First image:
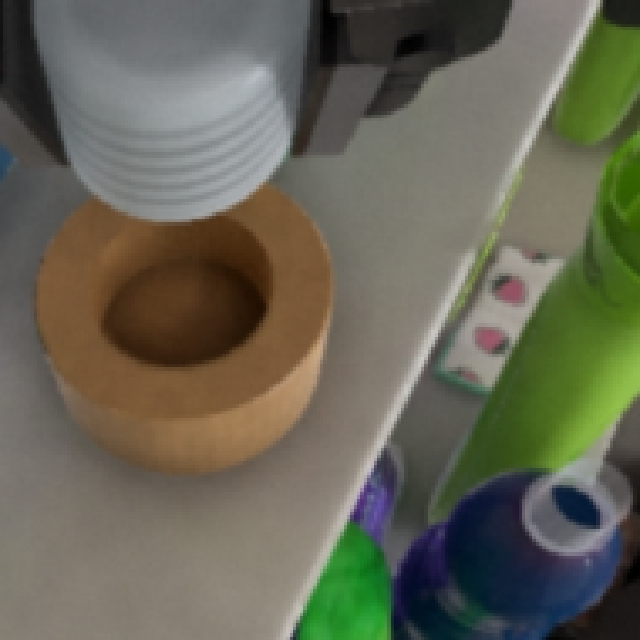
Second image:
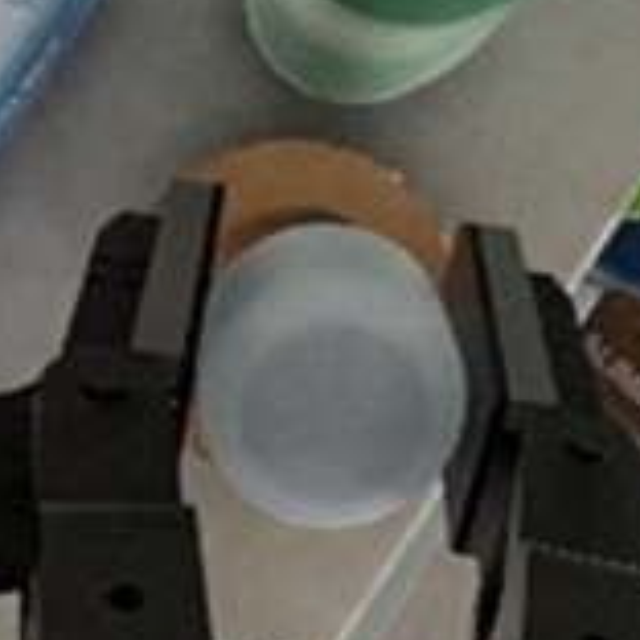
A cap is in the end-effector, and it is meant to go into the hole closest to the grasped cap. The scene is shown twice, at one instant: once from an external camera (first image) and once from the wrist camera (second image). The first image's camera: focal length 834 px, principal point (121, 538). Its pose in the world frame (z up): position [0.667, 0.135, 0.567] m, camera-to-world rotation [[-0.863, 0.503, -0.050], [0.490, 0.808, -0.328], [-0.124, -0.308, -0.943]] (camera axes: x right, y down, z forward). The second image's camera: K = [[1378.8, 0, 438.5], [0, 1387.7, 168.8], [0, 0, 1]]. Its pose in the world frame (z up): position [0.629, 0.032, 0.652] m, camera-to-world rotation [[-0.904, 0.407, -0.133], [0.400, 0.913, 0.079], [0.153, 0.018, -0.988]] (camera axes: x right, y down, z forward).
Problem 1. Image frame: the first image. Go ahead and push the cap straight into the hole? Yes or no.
No. Swing the cap's back end 12 degrees away from the camera, pivoting on its leading end. Move the cap 1.9 mm left and 0.5 mm toward the camera. Then slide it straight in.
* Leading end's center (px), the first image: (178, 109)
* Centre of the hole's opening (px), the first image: (180, 285)
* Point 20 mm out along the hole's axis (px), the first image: (172, 204)
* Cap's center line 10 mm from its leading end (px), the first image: (173, 56)
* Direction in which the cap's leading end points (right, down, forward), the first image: [0.13, 0.11, 0.99]
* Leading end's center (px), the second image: (323, 341)
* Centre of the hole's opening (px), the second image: (293, 310)
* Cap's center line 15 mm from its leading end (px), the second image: (329, 387)
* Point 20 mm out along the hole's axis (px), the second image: (300, 327)
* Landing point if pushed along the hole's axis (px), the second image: (306, 307)
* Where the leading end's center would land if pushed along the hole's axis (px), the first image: (191, 281)
